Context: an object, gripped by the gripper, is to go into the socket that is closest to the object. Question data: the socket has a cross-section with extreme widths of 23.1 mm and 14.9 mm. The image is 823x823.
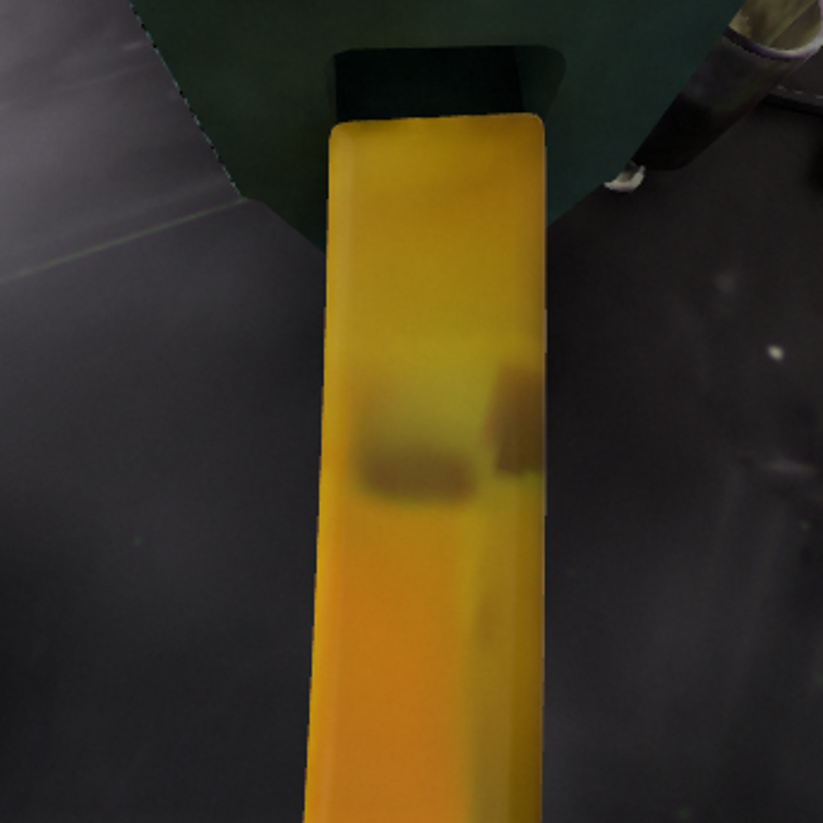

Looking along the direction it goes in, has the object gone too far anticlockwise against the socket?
Yes
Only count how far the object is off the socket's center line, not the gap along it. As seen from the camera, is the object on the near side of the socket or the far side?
far
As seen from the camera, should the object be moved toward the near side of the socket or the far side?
near
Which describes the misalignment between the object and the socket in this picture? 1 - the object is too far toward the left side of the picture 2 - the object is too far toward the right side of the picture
1
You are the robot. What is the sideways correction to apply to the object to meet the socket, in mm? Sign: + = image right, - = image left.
+0.6 mm
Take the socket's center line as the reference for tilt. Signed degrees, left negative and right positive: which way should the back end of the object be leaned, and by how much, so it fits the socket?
+9°
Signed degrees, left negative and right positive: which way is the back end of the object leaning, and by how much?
-9°
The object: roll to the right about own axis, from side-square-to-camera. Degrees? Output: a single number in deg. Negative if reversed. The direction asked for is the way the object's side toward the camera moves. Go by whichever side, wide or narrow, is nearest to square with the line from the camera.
-5
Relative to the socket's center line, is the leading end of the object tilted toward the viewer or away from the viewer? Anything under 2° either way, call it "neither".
Toward
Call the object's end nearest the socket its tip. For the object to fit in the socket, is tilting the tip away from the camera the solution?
Yes
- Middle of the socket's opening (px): (442, 108)
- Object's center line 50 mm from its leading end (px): (414, 638)
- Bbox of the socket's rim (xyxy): [317, 43, 576, 159]
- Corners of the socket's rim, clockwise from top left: (317, 49), (576, 43), (532, 151), (338, 159)
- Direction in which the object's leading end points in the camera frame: [0.05, -1.00, 0.08]
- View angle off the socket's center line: 49°
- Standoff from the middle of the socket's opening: 0.25 cm
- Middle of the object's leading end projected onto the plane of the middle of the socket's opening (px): (437, 119)
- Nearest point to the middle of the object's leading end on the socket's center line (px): (444, 128)
